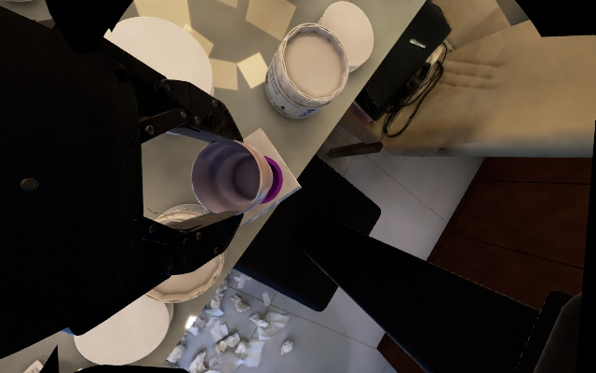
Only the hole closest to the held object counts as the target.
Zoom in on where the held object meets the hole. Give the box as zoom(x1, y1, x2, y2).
zoom(200, 120, 300, 220)
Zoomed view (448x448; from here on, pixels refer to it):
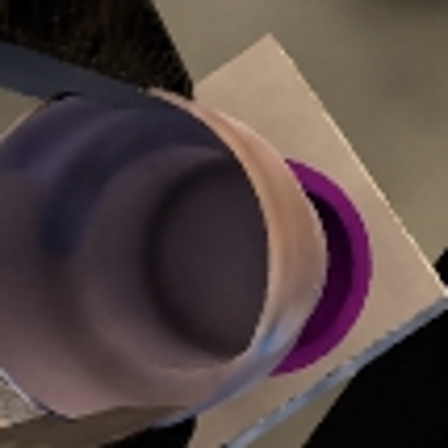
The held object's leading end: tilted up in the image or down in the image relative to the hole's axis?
Up
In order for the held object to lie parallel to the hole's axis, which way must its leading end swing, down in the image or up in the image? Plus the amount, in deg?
Down, 8°
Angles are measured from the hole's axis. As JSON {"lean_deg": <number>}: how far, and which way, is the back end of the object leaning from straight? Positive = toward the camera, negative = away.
{"lean_deg": -5}
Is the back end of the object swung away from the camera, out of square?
Yes
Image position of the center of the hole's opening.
[262, 265]
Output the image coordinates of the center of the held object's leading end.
[237, 257]
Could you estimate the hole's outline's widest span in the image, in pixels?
185 px
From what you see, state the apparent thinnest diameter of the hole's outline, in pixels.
179 px
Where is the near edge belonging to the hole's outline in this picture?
[348, 295]
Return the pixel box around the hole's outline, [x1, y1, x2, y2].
[172, 174, 353, 358]
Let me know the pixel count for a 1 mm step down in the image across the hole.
3.9
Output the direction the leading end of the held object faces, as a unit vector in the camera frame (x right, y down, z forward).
[0.20, -0.05, 0.98]
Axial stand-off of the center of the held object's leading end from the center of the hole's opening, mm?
Hard to tell at this size: probably 9 to 35 mm. A closer look would settle it.
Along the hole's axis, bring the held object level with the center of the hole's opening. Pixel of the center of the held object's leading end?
[260, 265]
